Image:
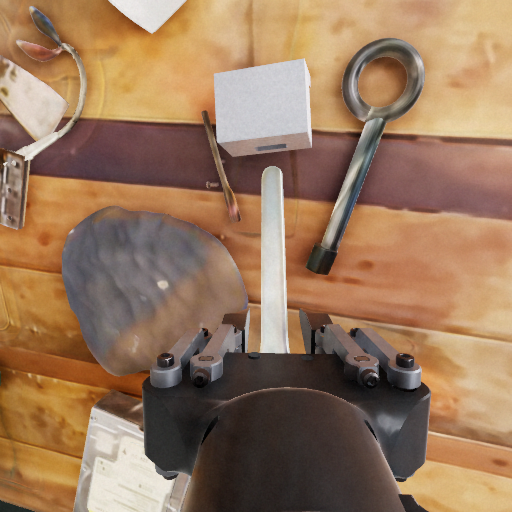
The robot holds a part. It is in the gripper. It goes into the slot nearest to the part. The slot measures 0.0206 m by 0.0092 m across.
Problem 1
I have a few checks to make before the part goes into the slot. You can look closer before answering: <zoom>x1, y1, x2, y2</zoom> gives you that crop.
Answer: <zoom>190, 110, 340, 260</zoom>
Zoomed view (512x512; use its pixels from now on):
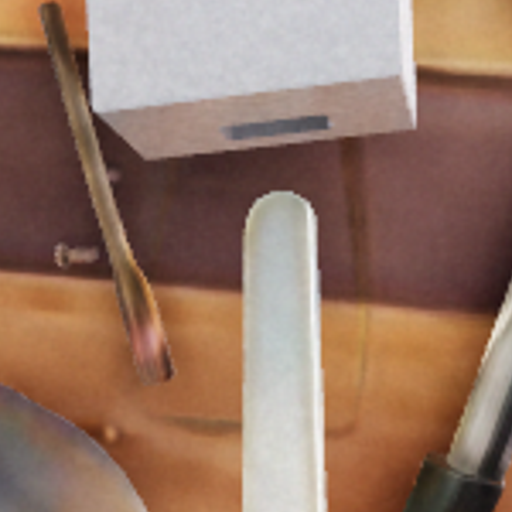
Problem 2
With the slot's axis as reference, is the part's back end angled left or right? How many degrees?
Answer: left, 2°
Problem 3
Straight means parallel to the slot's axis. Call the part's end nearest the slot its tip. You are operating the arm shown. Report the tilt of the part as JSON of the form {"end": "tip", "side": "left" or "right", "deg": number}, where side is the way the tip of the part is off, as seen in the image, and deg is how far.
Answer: {"end": "tip", "side": "right", "deg": 2}
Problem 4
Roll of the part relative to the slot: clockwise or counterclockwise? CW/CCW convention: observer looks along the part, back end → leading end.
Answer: counterclockwise
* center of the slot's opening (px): [275, 127]
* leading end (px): [279, 193]
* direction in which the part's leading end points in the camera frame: [-0.02, -1.00, 0.02]
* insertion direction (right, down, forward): [-0.05, -1.00, 0.02]
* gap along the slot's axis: 12 mm
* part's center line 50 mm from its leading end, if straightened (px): [292, 459]
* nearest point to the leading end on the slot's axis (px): [279, 192]
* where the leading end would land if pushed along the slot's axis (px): [276, 128]
